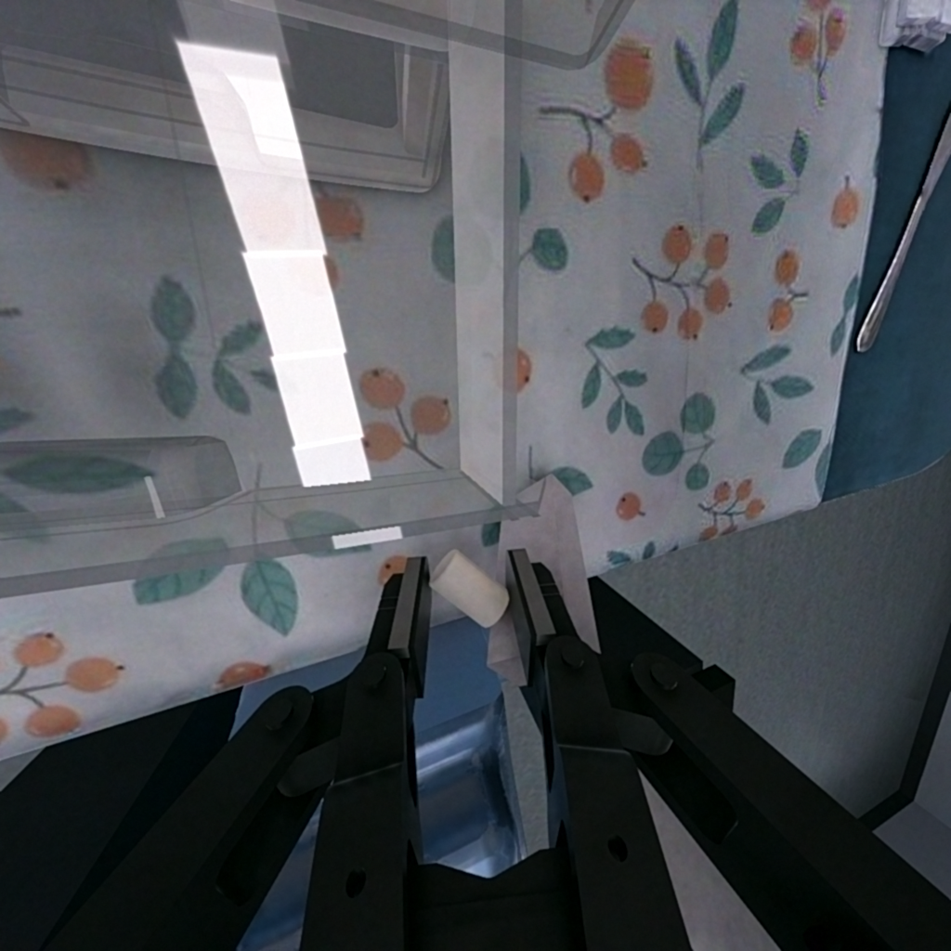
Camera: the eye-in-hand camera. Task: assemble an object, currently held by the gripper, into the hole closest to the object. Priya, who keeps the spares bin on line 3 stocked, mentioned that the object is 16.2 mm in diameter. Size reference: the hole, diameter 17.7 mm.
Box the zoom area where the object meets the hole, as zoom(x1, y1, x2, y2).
zoom(410, 490, 590, 670)
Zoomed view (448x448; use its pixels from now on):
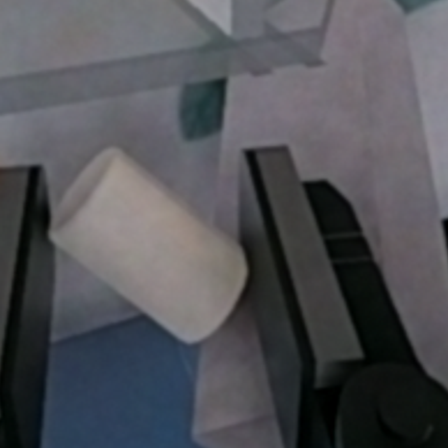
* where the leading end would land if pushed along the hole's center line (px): (254, 323)
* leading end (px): (214, 294)

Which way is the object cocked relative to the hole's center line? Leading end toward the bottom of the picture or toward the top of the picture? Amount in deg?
down, 1°
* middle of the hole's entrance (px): (273, 291)
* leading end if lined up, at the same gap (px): (234, 262)
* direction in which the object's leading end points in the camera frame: [0.76, 0.64, 0.12]
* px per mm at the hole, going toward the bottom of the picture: 6.4
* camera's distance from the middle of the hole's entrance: 13.3 cm

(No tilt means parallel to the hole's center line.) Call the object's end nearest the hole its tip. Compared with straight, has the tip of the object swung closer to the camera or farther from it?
closer

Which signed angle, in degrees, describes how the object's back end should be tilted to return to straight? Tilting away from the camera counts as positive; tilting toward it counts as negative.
-14°
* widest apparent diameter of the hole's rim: 115 px
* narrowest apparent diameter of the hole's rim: 76 px
